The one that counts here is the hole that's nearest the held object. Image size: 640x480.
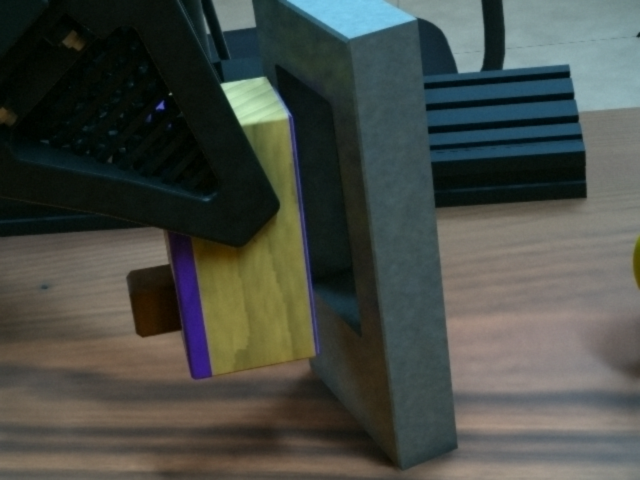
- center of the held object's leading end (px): (294, 216)
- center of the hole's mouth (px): (318, 201)
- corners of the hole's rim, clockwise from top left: (274, 61), (331, 102), (362, 340), (308, 284)
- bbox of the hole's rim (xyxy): [274, 61, 362, 340]
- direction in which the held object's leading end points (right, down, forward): [0.97, -0.17, 0.14]
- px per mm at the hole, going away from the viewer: 1.3
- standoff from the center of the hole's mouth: 7.5 mm
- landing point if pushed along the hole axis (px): (322, 207)
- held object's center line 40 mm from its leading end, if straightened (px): (141, 267)
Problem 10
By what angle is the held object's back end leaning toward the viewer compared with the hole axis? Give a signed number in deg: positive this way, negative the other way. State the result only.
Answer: -10
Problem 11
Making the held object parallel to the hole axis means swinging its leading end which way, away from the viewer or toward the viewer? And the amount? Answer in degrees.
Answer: away, 10°
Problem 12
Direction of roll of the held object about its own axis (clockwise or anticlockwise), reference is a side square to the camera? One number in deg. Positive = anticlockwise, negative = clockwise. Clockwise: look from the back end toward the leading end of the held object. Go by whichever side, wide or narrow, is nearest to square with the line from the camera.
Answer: -24
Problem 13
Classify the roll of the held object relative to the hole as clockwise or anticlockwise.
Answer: anticlockwise
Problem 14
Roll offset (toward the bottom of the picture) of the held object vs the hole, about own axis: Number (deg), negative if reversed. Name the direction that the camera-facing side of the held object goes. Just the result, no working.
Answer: -3
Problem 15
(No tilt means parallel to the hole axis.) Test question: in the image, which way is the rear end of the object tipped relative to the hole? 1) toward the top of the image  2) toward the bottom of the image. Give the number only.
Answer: 1
